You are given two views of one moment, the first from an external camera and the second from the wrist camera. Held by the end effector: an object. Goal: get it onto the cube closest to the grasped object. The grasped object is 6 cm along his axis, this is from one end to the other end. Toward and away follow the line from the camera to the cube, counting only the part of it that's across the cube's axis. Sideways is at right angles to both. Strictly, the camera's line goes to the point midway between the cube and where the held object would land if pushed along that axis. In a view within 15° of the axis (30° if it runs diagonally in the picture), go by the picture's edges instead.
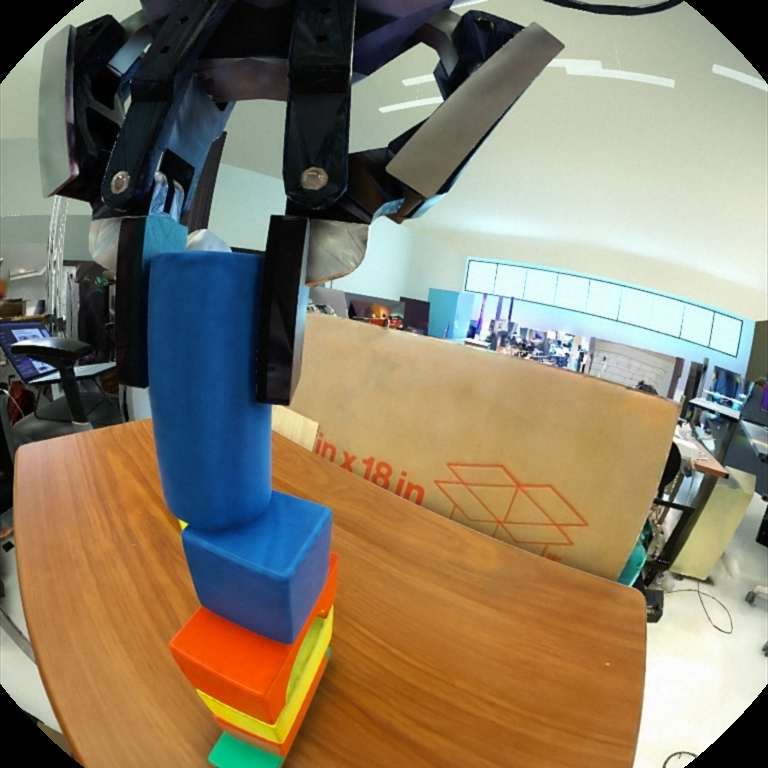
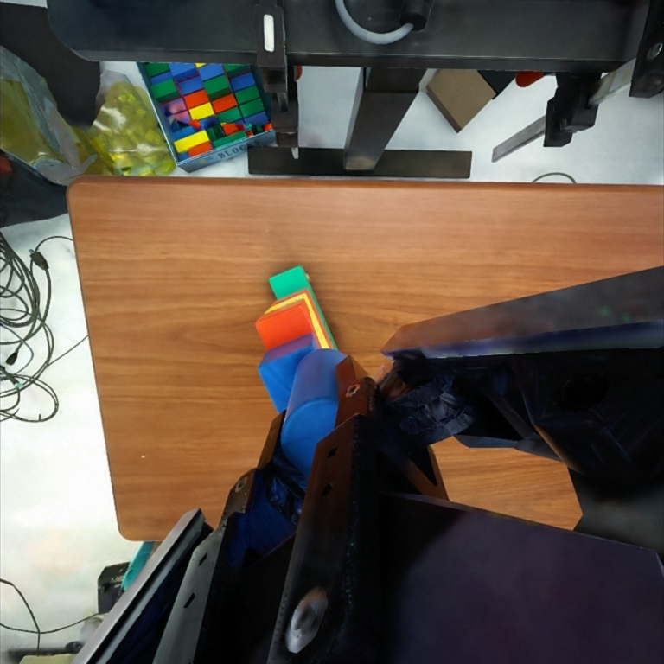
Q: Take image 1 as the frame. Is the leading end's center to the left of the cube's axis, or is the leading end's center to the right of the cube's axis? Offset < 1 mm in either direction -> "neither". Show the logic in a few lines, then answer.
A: Leading end at x=217, y=493, cube at x=258, y=519
Gap along the axis ≈ 0.7 mm
Pushed straight on, it lands at x=218, y=495
Its miss has a component of 38.2 px to the left
Scale that way ≈ 3.75 px/mm
Offset = 38.2 / 3.75 = 10.2 mm
Answer: left

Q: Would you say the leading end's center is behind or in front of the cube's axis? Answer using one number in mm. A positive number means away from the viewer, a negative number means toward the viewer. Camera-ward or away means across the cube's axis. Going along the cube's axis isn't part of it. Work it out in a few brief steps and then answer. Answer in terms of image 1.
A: Image 1: leading end at x=217, y=493, cube at x=258, y=519
Image 2: leading end at x=325, y=377, cube at x=295, y=383
Let g be the gap along the axis, d the offset away from image 1's camera, and s the offset to the right in image 1
s ≈ -10.2 mm
In image 1 it looks 7.1 mm out along the axis: 0.77 g + 0.63 d + 0.05 s = 7.1
In image 2 it looks 13.9 mm across the axis (right is positive): 0.94 d - 0.34 s = 13.9
Solving: g = 0.8 mm, d = 11.1 mm
Answer: 11.1

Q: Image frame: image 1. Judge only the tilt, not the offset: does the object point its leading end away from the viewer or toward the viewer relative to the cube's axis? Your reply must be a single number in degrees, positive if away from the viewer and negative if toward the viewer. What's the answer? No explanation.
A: 1

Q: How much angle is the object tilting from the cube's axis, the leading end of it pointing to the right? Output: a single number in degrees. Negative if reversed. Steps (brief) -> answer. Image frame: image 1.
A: Leading end at x=217, y=493
50 mm back along its center line: x=213, y=301
If it were straight, that would be at x=214, y=301
The difference has a component of 0.7 px to the left
At about 4.33 px/mm, that's 0.7 / 4.33 = 0.2 mm
Its back end leans asin(0.2 / 50) = 0° that way
Answer: 0
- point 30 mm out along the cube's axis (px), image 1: x=255, y=406
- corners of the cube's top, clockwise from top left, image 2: x=255, y=368, x=311, y=345, x=335, y=397, x=280, y=419
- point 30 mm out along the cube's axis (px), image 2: x=290, y=410
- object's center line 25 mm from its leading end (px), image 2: x=325, y=397
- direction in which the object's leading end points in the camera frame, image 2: [-0.02, -0.21, 0.98]
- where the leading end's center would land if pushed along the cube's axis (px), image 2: x=325, y=377

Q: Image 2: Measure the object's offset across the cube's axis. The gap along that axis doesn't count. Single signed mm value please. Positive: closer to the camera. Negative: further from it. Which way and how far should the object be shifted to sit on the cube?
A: -4.2
